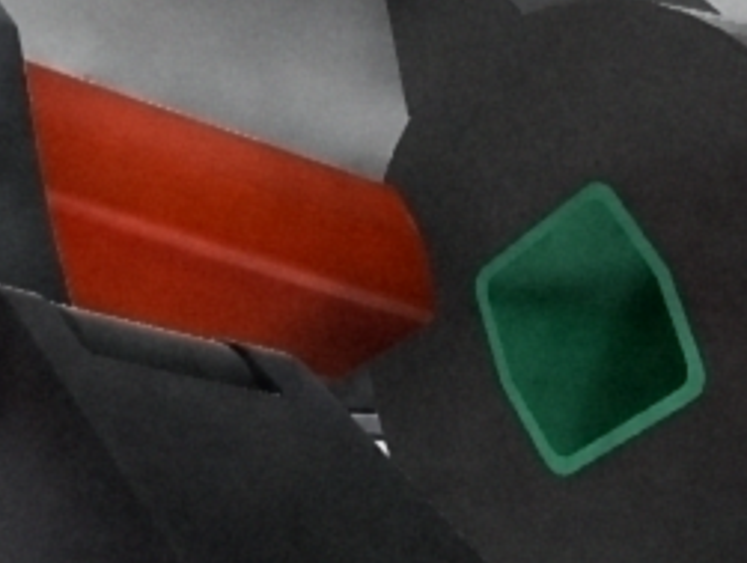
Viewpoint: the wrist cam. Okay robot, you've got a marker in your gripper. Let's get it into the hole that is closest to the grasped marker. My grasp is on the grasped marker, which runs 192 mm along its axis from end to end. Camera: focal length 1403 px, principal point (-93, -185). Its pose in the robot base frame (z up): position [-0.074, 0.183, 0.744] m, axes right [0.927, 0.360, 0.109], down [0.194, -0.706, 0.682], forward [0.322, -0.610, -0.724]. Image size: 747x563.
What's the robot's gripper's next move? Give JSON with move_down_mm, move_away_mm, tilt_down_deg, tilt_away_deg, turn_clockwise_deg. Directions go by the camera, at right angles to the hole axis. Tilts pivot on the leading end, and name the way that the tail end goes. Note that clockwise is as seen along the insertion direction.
{"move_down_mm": 2.4, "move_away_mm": -13.7, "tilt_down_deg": 8, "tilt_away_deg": 6, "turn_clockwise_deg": 0}
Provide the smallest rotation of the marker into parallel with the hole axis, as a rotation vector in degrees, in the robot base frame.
[0, 4, 9]
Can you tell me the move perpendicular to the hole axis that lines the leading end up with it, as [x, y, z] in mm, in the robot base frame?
[0.0, 10.4, 9.3]
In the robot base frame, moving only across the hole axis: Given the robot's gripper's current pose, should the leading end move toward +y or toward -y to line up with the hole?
+y
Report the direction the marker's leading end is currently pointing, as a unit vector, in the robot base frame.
[0.98, -0.16, 0.07]
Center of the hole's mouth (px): (579, 327)
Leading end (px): (363, 282)
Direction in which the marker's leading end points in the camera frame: [0.86, 0.35, 0.36]
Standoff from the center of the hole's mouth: 18 mm
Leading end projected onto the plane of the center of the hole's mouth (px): (487, 295)
